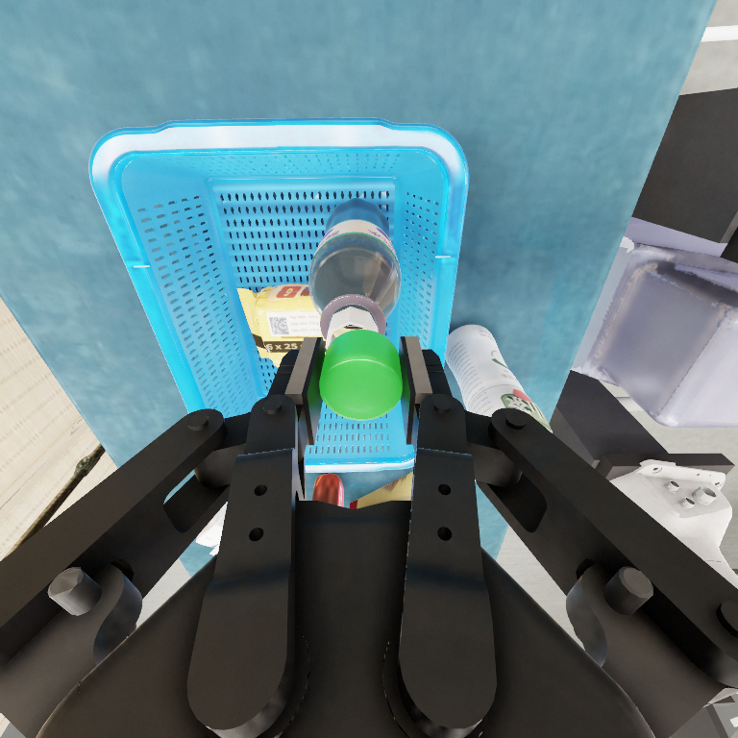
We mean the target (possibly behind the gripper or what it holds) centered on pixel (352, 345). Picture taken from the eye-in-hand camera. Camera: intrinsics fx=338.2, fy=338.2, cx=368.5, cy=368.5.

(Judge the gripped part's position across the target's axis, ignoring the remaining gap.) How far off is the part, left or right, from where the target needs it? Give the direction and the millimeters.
4.6 mm right
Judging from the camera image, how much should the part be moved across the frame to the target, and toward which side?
4.6 mm toward the left
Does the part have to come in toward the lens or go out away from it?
out
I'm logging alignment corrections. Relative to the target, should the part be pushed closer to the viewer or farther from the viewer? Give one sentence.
It should be pushed farther from the viewer.
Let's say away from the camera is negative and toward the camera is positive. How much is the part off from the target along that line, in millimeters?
+5.2 mm
